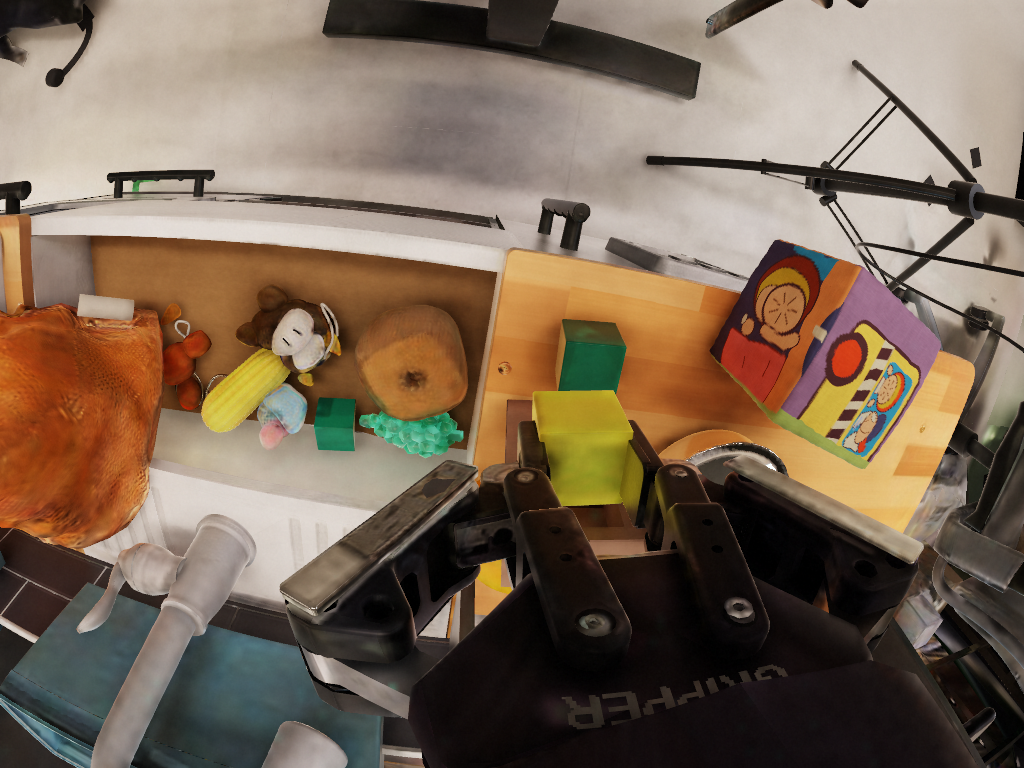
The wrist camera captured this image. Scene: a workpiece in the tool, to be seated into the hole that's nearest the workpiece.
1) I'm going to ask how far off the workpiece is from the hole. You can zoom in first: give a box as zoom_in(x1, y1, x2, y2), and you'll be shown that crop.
zoom_in(490, 360, 680, 550)
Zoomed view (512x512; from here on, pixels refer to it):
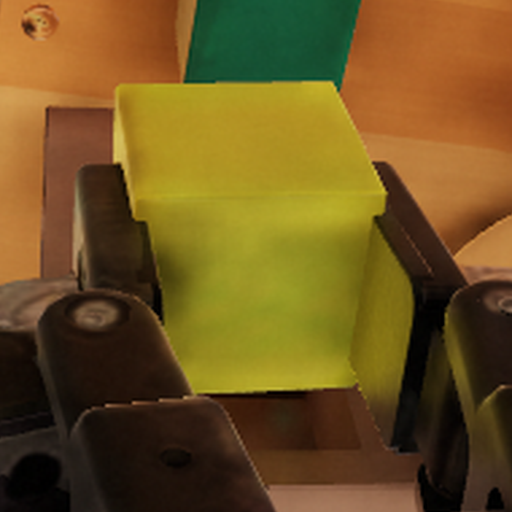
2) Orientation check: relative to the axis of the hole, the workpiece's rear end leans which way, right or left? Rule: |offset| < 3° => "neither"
neither
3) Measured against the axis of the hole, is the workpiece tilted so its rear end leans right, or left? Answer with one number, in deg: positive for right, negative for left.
-1
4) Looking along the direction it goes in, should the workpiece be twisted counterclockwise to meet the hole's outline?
No.
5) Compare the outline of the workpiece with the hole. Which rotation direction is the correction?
Clockwise
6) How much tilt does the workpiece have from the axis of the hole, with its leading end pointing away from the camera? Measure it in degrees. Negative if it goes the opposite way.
4
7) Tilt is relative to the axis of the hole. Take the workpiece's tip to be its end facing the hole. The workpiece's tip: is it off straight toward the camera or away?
Away, by 4°.
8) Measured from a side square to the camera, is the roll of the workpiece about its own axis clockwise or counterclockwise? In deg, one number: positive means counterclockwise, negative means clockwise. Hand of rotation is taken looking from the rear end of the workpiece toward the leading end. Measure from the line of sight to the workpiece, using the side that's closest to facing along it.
11
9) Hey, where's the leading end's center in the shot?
(226, 325)
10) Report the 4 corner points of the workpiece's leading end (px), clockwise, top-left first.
(109, 266), (313, 261), (356, 389), (125, 398)
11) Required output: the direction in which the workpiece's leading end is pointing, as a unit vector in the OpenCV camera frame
[-0.01, 0.90, 0.44]
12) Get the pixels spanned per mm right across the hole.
7.2
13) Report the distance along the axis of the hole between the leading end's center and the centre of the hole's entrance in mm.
8 mm
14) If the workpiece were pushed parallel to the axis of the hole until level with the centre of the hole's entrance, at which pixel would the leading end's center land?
(220, 374)
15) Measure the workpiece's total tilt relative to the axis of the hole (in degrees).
4°
